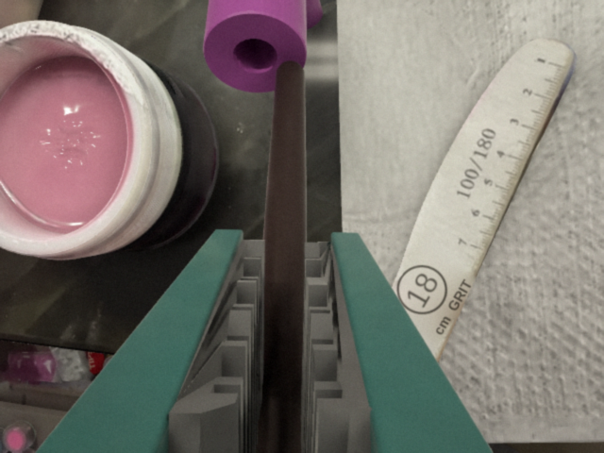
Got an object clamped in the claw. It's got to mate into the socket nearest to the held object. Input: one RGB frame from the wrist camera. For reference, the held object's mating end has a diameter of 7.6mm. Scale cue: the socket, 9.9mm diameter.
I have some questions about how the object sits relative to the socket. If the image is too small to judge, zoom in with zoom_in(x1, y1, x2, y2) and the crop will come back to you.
zoom_in(200, 0, 390, 190)
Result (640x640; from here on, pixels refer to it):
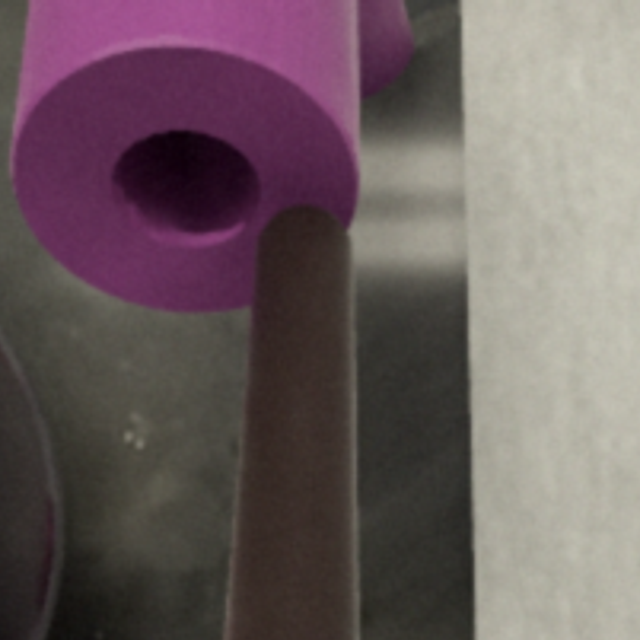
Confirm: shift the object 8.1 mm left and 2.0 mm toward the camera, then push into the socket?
Yes. It's already straight, so go ahead.
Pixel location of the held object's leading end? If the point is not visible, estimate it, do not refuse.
(305, 228)
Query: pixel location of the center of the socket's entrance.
(186, 190)
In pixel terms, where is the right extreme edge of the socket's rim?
(261, 194)
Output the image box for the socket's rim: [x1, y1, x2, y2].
[110, 130, 260, 246]
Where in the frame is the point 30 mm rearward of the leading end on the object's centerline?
(292, 593)
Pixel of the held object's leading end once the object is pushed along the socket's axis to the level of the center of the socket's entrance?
(305, 219)
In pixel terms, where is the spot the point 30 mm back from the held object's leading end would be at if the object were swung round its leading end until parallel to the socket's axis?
(302, 593)
